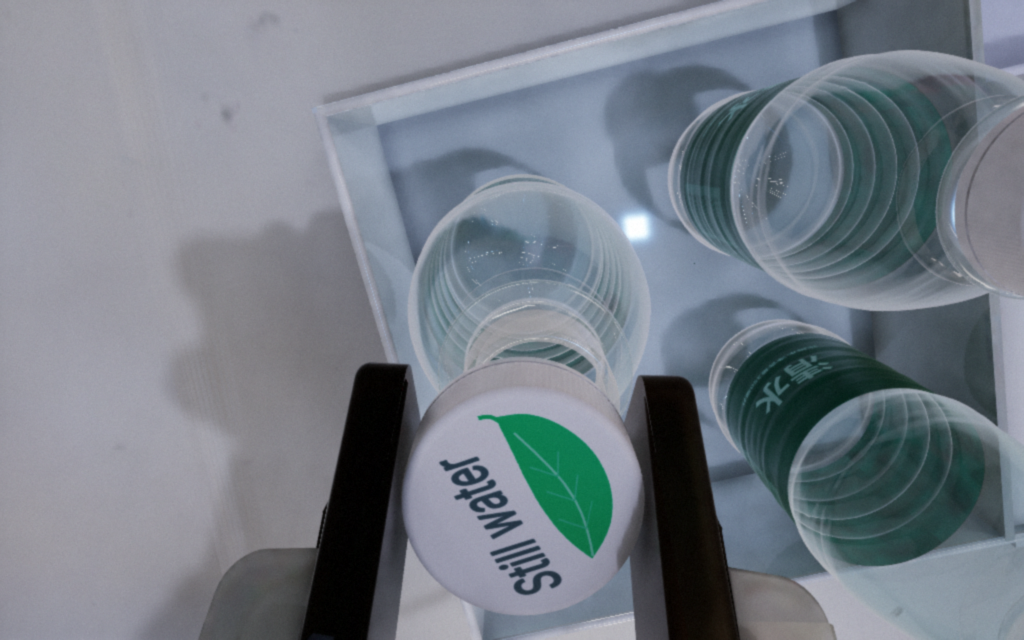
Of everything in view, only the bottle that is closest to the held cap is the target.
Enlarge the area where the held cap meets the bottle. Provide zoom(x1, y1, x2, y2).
zoom(270, 200, 710, 640)
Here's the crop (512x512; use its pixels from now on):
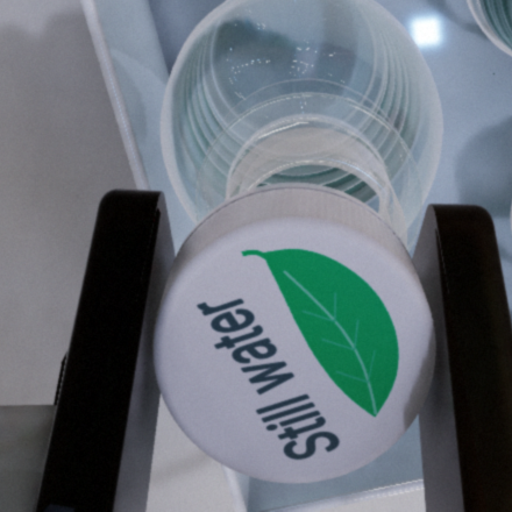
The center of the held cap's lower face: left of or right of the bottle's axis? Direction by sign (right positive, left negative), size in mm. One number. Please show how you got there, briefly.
Leading end at (292, 305), bottle at (312, 243)
Gap along the axis ≈ 4.5 mm
Pushed straight on, it lands at (292, 290)
Its miss has a component of 23.4 px left
Scale that way ≈ 7.44 px/mm
Offset = 23.4 / 7.44 = 3.1 mm
Answer: -3.1
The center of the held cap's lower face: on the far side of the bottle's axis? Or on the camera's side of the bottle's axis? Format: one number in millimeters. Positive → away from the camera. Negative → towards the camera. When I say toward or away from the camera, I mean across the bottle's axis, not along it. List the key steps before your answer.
Leading end at (292, 305), bottle at (312, 243)
Gap along the axis ≈ 4.5 mm
Pushed straight on, it lands at (292, 290)
Its miss has a component of 45.1 px away from the camera
Scale that way ≈ 6.92 px/mm
Offset = 45.1 / 6.92 = 6.5 mm
Answer: 6.5
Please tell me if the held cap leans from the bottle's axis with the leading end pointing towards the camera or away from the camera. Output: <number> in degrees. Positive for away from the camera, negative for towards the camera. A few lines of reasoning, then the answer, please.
Leading end at (292, 305)
10 mm back along its center line: (293, 336)
If it were straight, that would be at (293, 343)
The difference has a component of 6.4 px towards the camera
At about 7.75 px/mm, that's 6.4 / 7.75 = 0.8 mm
Its back end leans asin(0.8 / 10) = 5° that way, so its leading end points away from the camera
Answer: 5
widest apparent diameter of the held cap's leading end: 252 px
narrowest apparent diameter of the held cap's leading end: 239 px
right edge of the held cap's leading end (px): (419, 297)
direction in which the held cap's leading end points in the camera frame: [0.00, -0.16, 0.99]
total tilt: 5°
